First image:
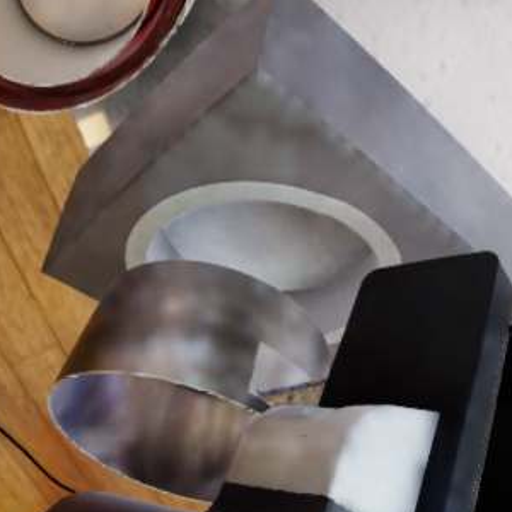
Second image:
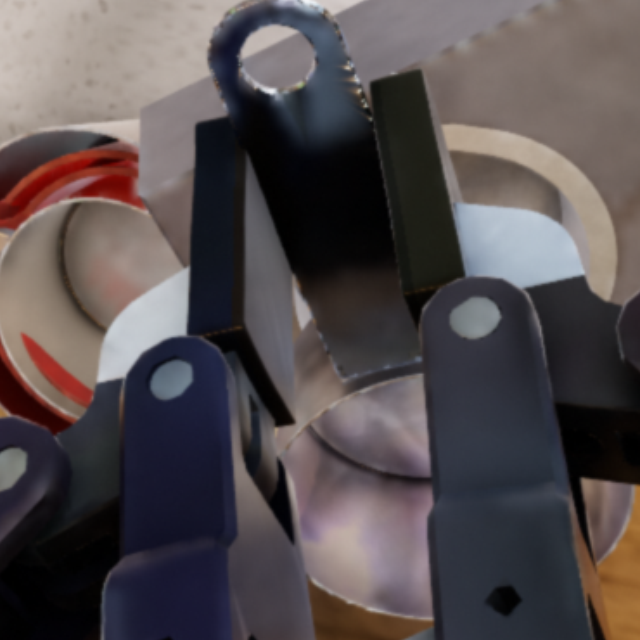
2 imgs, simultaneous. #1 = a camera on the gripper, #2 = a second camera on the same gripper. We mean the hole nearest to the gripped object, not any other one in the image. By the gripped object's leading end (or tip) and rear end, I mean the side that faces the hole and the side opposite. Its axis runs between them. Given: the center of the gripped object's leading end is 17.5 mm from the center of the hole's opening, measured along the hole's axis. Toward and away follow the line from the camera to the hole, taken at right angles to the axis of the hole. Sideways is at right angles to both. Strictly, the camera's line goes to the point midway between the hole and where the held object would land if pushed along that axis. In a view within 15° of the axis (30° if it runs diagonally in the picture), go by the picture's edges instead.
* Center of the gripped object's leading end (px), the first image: [214, 338]
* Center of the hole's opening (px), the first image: [263, 280]
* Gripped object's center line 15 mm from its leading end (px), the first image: [196, 397]
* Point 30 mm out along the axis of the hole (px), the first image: [251, 397]
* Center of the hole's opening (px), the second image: [442, 283]
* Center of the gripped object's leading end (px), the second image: [432, 378]
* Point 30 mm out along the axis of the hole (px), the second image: [483, 387]
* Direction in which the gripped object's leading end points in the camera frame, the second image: [0.05, -0.49, 0.87]
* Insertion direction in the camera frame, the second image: [-0.07, -0.41, 0.91]
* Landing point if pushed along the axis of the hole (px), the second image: [412, 319]
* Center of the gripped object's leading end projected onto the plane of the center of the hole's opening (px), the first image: [224, 272]
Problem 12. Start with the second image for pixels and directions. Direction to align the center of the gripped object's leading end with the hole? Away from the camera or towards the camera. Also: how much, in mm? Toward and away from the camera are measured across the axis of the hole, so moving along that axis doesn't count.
5.6 mm towards
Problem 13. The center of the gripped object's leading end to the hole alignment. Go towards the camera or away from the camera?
Towards
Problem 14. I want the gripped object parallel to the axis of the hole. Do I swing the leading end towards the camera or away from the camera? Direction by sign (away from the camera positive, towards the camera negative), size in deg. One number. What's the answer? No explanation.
+3
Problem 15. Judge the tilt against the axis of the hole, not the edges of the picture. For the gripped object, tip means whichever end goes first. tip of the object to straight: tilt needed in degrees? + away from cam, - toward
+3°
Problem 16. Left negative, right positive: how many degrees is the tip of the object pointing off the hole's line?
8°
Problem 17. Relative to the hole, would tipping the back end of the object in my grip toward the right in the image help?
Yes
